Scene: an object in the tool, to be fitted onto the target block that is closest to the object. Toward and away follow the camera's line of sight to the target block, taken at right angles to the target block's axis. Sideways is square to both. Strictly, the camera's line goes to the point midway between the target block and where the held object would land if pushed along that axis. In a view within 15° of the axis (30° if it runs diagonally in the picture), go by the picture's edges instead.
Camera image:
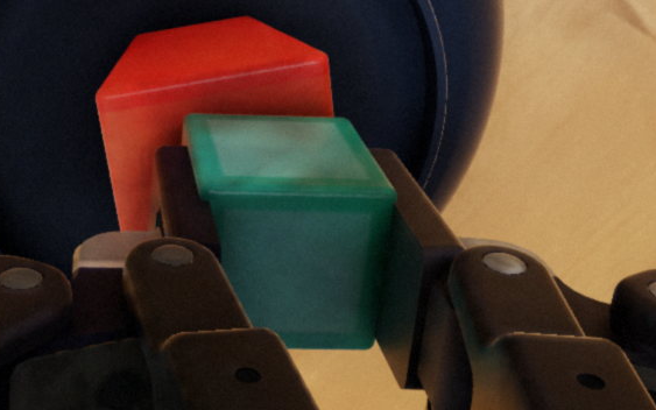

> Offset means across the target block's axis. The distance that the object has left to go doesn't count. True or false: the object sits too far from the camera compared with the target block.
True
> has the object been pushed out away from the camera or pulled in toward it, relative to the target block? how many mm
pushed out away from the camera, 3 mm
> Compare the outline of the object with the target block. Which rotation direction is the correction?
Counterclockwise
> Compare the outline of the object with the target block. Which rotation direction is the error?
Clockwise
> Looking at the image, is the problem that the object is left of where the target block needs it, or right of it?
It's right of it.
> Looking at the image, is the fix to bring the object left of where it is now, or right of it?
The fix is to bring it left.
